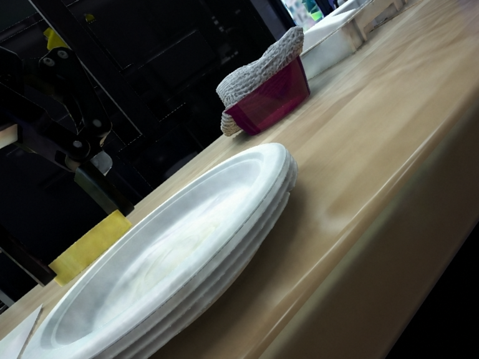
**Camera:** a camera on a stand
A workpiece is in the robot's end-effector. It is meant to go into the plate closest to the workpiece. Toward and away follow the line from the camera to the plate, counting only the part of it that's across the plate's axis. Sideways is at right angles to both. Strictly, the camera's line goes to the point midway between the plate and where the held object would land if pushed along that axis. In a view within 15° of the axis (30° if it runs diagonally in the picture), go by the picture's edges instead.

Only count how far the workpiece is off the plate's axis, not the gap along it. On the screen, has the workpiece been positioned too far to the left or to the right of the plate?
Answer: It has been positioned too far to the left.
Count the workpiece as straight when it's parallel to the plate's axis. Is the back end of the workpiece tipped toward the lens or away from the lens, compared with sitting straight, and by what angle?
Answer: Away from the lens, 5°
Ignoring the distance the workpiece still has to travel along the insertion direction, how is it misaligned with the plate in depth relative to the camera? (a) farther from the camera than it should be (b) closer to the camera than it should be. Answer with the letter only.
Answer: a
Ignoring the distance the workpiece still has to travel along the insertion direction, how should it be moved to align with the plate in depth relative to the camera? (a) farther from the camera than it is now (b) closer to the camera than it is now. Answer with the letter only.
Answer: b
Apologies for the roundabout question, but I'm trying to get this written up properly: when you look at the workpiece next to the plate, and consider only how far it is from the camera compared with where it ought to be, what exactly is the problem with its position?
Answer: It's too far from the camera
